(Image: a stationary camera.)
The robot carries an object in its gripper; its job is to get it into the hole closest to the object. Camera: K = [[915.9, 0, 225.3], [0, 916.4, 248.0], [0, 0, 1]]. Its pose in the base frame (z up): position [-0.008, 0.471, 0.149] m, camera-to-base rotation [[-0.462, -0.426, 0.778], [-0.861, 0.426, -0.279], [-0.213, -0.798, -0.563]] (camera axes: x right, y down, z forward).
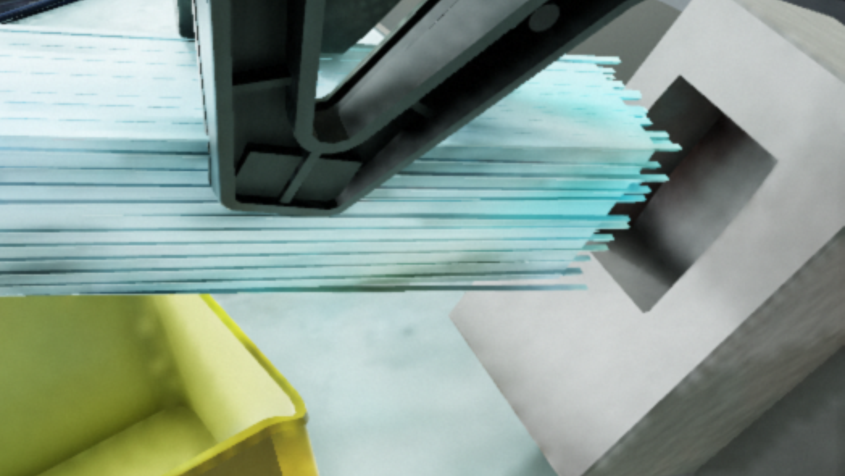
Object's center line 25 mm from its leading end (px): (433, 176)
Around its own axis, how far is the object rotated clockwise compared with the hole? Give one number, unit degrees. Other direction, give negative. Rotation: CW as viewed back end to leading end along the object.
5
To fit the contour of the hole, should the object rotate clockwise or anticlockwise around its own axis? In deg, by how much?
5° anticlockwise
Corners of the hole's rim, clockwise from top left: (678, 73), (787, 166), (644, 315), (560, 218)
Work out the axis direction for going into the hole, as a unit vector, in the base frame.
[0.00, -0.86, -0.50]
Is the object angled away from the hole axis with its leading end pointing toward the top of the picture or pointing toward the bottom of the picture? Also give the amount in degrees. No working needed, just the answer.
5° up
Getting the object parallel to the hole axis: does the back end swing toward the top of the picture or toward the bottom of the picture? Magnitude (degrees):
5° up
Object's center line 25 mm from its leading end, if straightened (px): (466, 162)
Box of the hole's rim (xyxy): [560, 73, 787, 315]
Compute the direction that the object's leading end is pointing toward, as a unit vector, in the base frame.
[-0.20, -0.91, -0.36]
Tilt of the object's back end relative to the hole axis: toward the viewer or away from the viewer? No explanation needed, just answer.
Away
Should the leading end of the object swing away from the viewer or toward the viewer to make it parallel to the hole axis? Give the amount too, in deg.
14° away
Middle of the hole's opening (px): (661, 195)
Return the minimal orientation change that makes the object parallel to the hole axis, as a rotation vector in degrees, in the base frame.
[8, -6, 10]
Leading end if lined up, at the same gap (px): (579, 187)
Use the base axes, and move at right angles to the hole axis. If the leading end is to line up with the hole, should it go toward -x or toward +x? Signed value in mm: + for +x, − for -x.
3.0
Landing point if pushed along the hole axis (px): (686, 187)
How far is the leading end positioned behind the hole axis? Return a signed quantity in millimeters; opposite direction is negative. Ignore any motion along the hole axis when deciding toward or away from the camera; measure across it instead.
-3.5
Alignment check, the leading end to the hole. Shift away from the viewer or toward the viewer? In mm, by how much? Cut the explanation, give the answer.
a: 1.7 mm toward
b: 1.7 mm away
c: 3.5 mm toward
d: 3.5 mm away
d
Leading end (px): (603, 178)
